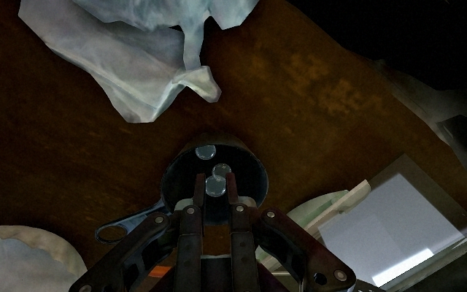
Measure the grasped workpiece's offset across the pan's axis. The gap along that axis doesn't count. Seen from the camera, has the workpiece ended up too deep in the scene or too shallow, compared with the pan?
Too shallow
